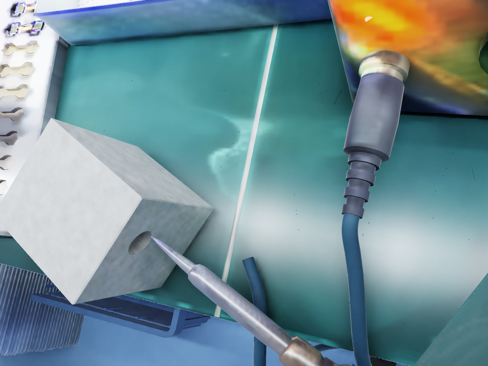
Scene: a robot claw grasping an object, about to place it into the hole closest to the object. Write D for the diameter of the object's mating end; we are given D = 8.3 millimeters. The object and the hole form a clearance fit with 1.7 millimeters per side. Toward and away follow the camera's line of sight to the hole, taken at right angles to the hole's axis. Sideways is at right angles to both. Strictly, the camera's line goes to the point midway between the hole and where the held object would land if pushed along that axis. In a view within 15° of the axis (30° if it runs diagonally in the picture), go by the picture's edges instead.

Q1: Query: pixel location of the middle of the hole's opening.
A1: (140, 243)

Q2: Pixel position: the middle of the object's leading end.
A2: (151, 236)

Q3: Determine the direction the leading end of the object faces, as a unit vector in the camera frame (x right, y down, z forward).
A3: [-0.79, -0.59, 0.19]

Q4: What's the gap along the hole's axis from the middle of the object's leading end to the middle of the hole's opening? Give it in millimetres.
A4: 2 mm

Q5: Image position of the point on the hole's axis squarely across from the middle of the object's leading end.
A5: (143, 245)

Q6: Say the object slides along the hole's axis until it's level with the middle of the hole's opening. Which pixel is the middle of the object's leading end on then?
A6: (148, 233)

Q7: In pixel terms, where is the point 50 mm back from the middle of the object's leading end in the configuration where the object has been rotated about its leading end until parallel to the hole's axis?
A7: (245, 322)

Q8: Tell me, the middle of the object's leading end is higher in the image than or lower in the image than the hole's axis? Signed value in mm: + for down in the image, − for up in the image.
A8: -5

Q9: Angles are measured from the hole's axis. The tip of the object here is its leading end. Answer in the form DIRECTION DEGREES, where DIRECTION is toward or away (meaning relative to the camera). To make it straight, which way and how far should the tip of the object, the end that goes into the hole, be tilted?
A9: away 11

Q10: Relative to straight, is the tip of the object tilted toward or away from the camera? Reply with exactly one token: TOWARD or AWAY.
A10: TOWARD
